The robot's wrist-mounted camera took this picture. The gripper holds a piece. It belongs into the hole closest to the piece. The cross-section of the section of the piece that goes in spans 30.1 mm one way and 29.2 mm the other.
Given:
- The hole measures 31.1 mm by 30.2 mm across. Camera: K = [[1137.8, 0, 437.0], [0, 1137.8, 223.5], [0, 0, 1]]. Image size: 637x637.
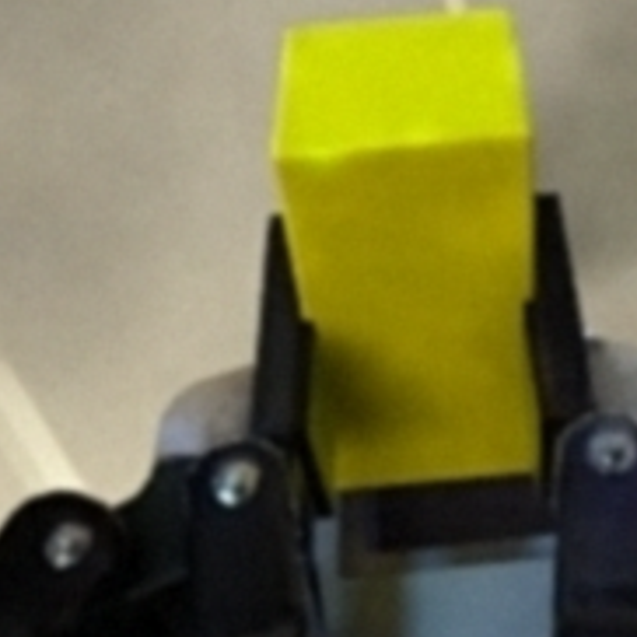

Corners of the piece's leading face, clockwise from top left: (336, 349), (516, 333), (538, 473), (335, 492)
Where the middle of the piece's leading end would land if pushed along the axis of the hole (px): (434, 434)
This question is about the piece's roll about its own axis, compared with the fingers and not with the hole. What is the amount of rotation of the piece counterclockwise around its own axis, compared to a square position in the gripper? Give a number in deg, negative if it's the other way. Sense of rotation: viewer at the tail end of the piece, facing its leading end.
1
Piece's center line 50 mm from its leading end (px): (403, 146)
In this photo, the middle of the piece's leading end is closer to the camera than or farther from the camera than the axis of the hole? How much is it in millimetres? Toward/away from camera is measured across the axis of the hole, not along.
Farther, 5.9 mm
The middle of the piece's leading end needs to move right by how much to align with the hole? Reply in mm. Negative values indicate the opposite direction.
3.9
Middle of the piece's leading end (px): (431, 407)
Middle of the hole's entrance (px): (461, 461)
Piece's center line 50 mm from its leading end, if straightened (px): (403, 145)
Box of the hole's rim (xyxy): [359, 379, 577, 554]
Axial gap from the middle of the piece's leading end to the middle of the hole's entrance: 6.3 mm
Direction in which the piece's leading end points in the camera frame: [0.07, 0.77, 0.64]
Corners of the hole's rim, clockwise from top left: (359, 398), (546, 379), (577, 532), (364, 554)
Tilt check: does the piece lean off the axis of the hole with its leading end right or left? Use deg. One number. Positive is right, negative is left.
0
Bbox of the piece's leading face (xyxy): [335, 333, 538, 492]
